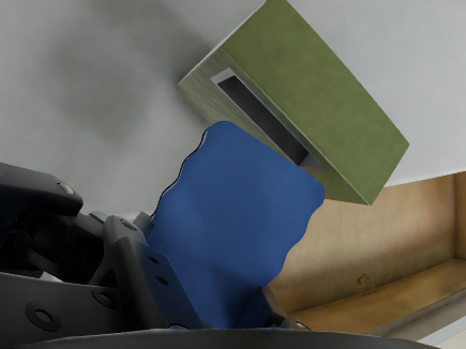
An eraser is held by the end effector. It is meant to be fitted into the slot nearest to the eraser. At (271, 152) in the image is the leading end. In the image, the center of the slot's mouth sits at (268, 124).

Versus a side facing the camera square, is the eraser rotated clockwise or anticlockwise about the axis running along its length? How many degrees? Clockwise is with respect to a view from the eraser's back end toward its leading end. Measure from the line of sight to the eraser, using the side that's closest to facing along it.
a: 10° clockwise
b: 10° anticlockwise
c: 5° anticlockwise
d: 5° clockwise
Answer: a

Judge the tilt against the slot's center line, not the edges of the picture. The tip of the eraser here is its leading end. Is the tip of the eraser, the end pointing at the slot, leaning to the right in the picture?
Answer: No

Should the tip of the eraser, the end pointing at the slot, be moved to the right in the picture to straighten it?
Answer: Yes

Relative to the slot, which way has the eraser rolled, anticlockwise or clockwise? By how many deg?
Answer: anticlockwise, 9°

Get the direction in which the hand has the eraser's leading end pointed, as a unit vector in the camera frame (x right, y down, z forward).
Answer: [0.54, -0.81, 0.20]

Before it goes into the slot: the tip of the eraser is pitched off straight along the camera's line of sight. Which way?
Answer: Toward the lens

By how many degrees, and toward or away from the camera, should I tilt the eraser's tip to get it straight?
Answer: 8 degrees, away from the camera.

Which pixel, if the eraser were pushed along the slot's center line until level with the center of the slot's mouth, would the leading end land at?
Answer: (287, 133)

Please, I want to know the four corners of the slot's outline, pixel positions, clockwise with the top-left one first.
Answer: (216, 84), (233, 73), (323, 167), (297, 166)

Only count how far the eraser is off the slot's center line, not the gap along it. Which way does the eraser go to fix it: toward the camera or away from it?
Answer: Away from the camera, 6 mm.

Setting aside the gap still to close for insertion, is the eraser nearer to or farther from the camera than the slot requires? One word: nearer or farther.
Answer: nearer
